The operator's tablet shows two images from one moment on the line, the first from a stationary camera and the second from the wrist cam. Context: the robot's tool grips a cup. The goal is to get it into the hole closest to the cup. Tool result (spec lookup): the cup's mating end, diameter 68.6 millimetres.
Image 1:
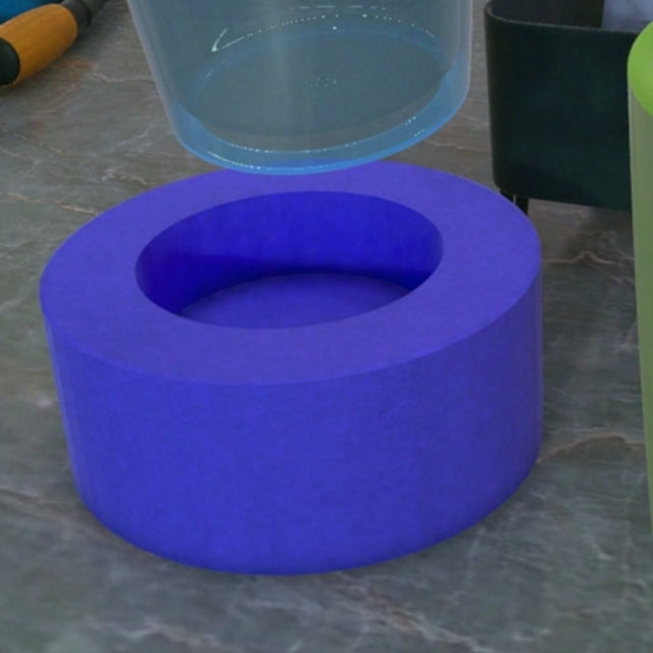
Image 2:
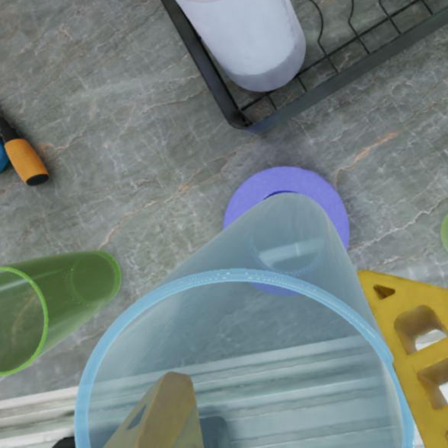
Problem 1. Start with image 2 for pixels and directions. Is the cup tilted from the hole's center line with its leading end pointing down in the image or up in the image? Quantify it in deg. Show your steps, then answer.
Leading end at [289, 234]
50 mm back along its center line: [282, 265]
If it were straight, that would be at [275, 254]
The difference has a component of 11.0 px down in the image
At about 1.8 px/mm, that's 11.0 / 1.8 = 6.1 mm
Its rear end leans asin(6.1 / 50) = 7° that way, so its leading end points up in the image
So: Up, 7 degrees
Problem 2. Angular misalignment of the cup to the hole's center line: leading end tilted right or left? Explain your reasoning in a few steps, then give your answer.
Leading end at [289, 234]
50 mm back along its center line: [282, 265]
If it were straight, that would be at [275, 254]
The difference has a component of 6.2 px right
At about 1.75 px/mm, that's 6.2 / 1.75 = 3.5 mm
Its rear end leans asin(3.5 / 50) = 4° that way, so its leading end points left
So: Left
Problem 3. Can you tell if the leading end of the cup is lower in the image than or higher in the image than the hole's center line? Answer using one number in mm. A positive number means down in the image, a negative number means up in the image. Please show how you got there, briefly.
Leading end at [289, 234], hole at [284, 230]
Gap along the axis ≈ 38.3 mm
Pushed straight in, it lands at [295, 224]
Its miss has a component of 6.3 px up in the image
Scale that way ≈ 1.15 px/mm
Offset = 6.3 / 1.15 = 5.5 mm
So: -5.5
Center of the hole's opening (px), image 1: [289, 254]
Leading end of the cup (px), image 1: [319, 99]
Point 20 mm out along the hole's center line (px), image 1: [281, 172]
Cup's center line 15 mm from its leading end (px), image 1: [309, 35]
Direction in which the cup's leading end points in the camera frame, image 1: [0.14, 0.80, 0.58]
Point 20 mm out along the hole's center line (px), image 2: [280, 235]
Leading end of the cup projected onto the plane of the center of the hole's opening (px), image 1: [333, 261]
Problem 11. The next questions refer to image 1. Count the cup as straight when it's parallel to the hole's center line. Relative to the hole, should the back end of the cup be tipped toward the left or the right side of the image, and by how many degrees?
Toward the right side, 4 degrees
